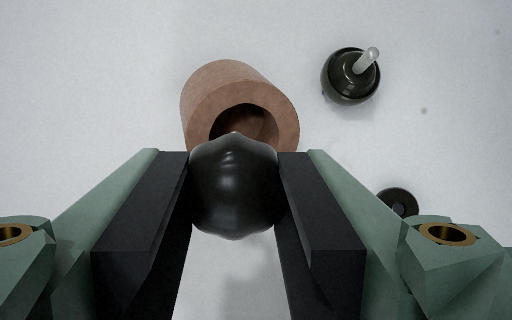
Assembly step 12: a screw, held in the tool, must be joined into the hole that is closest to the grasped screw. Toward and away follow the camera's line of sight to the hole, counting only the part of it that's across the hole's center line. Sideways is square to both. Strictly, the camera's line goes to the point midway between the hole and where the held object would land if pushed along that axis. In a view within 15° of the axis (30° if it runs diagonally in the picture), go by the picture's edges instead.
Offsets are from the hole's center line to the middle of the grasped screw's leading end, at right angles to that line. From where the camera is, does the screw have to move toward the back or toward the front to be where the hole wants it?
back
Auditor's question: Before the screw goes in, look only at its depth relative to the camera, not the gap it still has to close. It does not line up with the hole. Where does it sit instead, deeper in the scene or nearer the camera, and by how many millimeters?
Nearer the camera, 4 mm
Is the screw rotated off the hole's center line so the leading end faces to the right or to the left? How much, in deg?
12° right
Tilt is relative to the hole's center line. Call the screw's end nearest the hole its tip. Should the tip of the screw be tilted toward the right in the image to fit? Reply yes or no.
no
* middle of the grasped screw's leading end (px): (234, 139)
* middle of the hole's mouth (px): (244, 138)
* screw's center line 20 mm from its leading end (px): (234, 172)
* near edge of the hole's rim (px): (228, 107)
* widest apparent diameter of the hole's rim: 72 px
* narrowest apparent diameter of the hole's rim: 65 px
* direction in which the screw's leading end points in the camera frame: [-0.04, -0.48, 0.88]
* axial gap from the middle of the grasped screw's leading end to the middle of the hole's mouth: 7 mm
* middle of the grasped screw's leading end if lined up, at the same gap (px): (248, 145)
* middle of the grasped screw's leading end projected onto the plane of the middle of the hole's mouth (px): (231, 132)
